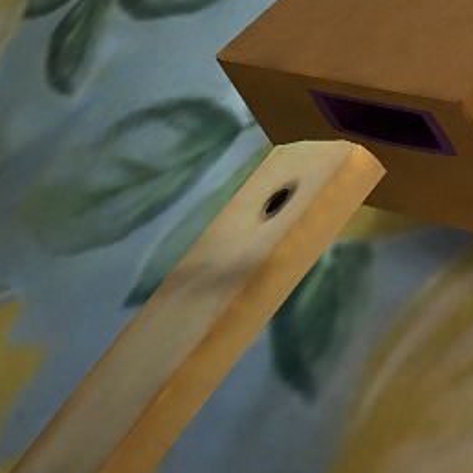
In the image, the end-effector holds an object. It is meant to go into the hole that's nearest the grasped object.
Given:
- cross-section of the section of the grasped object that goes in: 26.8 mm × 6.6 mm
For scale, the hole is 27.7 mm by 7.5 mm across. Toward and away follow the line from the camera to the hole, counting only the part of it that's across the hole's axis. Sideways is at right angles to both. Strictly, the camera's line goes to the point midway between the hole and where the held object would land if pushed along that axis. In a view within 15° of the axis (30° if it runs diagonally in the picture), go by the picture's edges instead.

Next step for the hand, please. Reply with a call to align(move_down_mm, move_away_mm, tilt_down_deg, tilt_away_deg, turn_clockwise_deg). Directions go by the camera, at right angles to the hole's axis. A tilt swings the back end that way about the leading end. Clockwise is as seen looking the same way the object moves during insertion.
align(1.6, -1.0, -7, 0, 7)
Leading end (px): (337, 151)
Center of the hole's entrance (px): (381, 123)
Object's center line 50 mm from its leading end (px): (131, 407)
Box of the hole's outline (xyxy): [324, 95, 439, 149]
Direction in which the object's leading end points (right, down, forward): [0.57, -0.71, 0.41]
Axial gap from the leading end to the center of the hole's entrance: 7.9 mm
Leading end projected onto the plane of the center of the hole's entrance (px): (372, 117)
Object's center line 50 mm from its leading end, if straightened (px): (97, 376)
